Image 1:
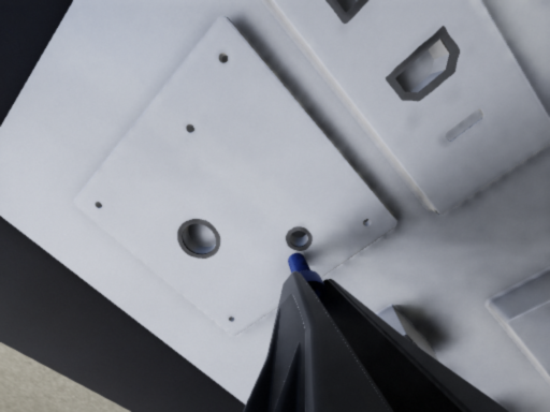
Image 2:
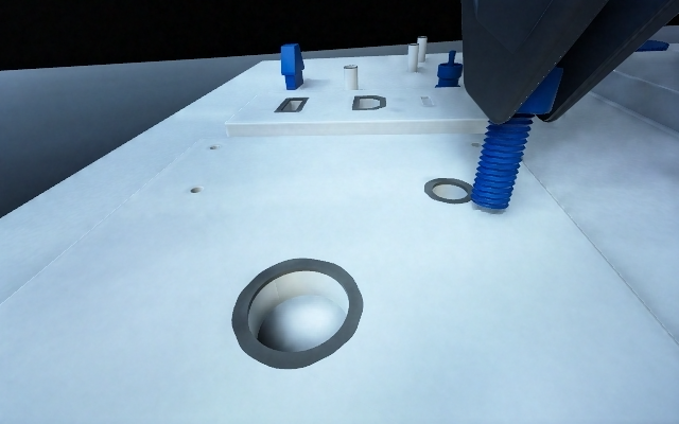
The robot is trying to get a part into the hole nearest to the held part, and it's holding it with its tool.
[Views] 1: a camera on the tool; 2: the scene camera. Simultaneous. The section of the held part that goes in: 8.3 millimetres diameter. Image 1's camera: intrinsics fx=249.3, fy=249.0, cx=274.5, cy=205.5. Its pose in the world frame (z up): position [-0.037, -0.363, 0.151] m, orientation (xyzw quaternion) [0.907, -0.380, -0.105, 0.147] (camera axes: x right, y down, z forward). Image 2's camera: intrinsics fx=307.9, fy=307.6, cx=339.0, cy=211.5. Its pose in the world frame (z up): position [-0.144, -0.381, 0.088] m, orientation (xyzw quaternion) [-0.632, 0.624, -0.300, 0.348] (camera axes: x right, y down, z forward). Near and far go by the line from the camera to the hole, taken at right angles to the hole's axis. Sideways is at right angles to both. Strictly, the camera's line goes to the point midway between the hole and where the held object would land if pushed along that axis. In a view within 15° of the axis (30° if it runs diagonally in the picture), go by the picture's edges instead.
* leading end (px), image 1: (296, 259)
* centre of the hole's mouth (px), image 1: (298, 239)
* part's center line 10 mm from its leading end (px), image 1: (300, 270)
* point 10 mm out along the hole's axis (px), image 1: (299, 249)
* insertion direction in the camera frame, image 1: [0.08, -0.35, 0.93]
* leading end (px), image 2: (488, 201)
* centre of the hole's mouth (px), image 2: (449, 190)
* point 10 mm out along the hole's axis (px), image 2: (456, 154)
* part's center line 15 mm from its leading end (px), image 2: (506, 135)
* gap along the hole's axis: 2 mm
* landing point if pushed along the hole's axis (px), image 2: (487, 207)
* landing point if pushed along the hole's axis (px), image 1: (296, 258)
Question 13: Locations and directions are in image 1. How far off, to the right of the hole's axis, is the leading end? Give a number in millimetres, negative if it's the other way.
-1
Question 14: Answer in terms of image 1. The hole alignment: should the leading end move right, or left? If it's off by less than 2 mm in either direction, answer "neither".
neither
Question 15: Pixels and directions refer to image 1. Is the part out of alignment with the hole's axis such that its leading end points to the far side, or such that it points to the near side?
far side
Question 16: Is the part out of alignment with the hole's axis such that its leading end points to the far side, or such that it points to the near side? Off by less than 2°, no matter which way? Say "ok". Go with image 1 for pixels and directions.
far side
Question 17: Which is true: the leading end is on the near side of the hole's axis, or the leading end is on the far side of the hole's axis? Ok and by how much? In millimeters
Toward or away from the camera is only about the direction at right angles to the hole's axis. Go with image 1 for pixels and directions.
far side, 10 mm
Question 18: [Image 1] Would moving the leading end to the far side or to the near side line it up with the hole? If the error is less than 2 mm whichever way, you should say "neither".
near side
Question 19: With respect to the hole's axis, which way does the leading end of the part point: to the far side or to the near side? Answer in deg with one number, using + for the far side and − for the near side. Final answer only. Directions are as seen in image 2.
-12
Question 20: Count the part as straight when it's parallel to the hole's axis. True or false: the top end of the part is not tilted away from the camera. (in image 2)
False
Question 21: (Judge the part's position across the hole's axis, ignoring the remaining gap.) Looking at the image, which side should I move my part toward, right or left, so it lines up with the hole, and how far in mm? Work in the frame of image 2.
Left, 9 mm
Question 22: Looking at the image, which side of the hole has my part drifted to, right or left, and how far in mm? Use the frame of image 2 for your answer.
Right, 9 mm
